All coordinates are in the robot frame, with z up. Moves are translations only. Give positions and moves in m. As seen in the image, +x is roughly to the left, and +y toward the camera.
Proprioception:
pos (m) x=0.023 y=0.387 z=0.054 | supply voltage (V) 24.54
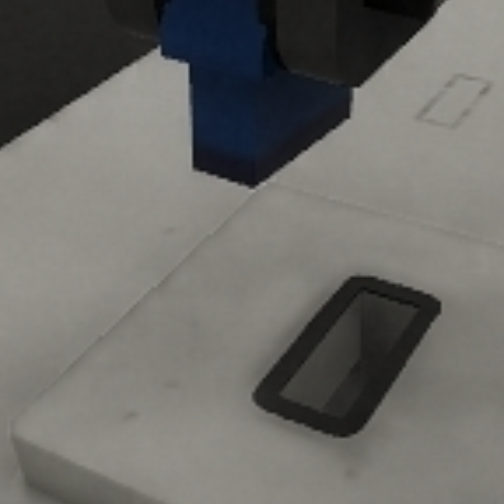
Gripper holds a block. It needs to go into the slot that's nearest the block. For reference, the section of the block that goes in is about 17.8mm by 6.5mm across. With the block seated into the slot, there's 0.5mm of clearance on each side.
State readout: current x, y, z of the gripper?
x=0.023 y=0.387 z=0.054
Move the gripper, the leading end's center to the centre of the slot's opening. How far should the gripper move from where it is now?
x=-0.008 y=0.004 z=-0.021
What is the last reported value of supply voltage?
24.54 V
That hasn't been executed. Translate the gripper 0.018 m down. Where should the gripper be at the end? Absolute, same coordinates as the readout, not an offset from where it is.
x=0.023 y=0.387 z=0.036
